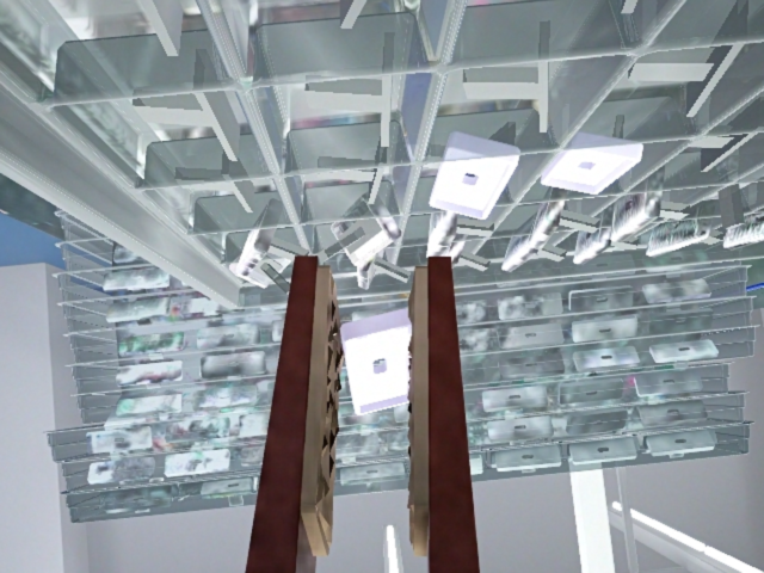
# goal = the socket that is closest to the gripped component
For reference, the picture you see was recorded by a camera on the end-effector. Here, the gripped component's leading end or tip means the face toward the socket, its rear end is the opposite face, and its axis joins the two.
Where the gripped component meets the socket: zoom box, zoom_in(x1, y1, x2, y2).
zoom_in(190, 70, 530, 410)
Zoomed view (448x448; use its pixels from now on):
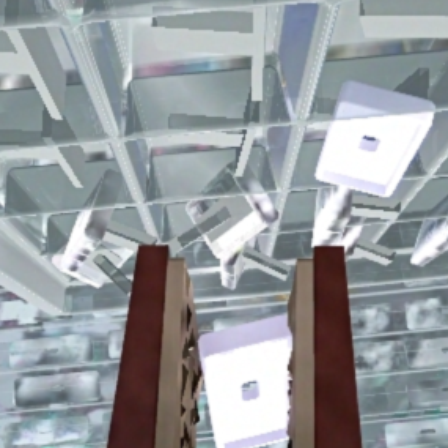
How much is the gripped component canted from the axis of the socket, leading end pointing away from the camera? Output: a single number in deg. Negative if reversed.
22
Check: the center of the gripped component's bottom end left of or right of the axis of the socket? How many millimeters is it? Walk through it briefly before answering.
Leading end at x=247, y=380, socket at x=210, y=168
Gap along the axis ≈ 29.8 mm
Pushed straight in, it lands at x=226, y=170
Its miss has a component of 16.0 px right
Scale that way ≈ 7.1 px/mm
Offset = 16.0 / 7.1 = 2.3 mm
=> Right, 2.3 mm
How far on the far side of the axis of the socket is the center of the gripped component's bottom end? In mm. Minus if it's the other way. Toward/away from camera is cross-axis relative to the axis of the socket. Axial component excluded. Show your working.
Leading end at x=247, y=380, socket at x=210, y=168
Gap along the axis ≈ 29.8 mm
Pushed straight in, it lands at x=226, y=170
Its miss has a component of 3.4 px away from the camera
Scale that way ≈ 1.48 px/mm
Offset = 3.4 / 1.48 = 2.3 mm
=> 2.3
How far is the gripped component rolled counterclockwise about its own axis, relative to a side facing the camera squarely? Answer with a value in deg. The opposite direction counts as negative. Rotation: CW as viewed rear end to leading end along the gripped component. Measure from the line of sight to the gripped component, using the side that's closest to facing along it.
-4
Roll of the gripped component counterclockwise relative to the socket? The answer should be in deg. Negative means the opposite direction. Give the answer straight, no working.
-1
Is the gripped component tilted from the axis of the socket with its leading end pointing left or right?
Left
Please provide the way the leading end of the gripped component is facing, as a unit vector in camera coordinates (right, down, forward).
[-0.25, -0.85, 0.47]
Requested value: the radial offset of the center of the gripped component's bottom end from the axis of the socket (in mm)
3.2 mm
